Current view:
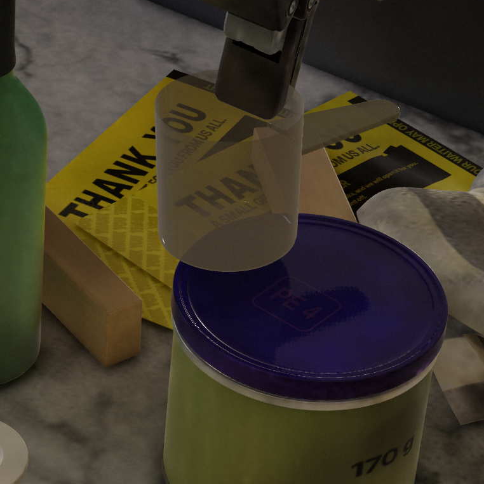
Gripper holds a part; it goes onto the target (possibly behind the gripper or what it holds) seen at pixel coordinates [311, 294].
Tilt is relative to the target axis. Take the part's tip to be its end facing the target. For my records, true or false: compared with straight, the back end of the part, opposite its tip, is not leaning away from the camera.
False
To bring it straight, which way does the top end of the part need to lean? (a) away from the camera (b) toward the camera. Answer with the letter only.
b
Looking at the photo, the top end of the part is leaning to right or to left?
left
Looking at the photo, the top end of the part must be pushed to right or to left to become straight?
right
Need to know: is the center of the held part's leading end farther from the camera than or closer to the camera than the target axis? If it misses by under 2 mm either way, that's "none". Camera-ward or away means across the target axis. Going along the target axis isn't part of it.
Farther
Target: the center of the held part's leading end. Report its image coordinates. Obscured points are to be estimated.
(227, 237)
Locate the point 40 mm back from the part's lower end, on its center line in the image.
(229, 126)
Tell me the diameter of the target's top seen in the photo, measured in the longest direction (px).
278 px
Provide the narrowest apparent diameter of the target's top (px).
163 px
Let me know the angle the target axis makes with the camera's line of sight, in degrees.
54°
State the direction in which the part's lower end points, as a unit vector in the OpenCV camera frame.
[-0.03, 0.85, 0.53]
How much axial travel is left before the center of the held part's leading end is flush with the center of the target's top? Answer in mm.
6.4 mm
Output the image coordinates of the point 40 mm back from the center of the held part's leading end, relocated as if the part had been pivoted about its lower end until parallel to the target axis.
(239, 130)
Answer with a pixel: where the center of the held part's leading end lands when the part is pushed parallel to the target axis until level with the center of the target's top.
(225, 253)
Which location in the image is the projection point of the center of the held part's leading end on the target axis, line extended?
(313, 277)
